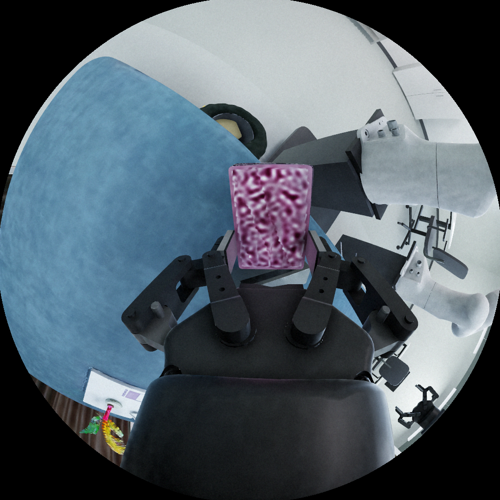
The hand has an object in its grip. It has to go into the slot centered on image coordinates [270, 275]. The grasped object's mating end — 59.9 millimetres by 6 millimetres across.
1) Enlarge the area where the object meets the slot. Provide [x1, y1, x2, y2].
[170, 110, 400, 340]
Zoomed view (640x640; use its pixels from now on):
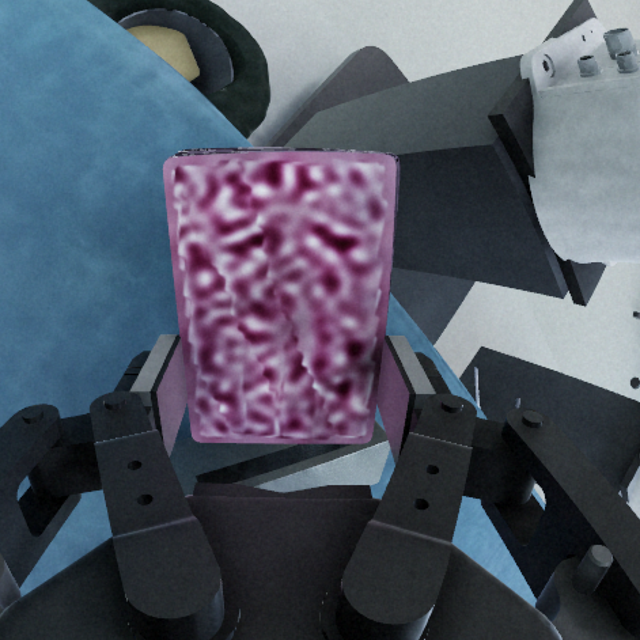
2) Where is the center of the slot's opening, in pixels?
[278, 459]
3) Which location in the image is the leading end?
[281, 438]
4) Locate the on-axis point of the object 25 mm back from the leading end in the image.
[283, 373]
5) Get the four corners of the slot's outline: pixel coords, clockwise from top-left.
[194, 476], [343, 430], [354, 443], [202, 492]
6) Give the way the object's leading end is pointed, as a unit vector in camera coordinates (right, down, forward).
[0.05, 0.85, 0.53]
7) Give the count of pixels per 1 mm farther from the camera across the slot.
2.0
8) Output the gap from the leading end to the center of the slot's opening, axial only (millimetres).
16.0
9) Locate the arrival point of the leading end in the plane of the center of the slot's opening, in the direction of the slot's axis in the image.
[277, 470]
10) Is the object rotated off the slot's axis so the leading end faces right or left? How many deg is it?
4° right
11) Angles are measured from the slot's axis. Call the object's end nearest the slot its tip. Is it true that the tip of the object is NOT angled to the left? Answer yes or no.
yes
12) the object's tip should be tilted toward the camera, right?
no
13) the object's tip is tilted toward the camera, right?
yes
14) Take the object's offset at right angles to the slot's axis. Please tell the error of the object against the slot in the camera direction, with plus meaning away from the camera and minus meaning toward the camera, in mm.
-5.5 mm
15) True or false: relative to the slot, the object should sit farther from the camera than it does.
True
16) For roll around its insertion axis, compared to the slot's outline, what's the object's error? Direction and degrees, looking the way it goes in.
Clockwise 28°
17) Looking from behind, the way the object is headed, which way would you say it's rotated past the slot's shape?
Clockwise.
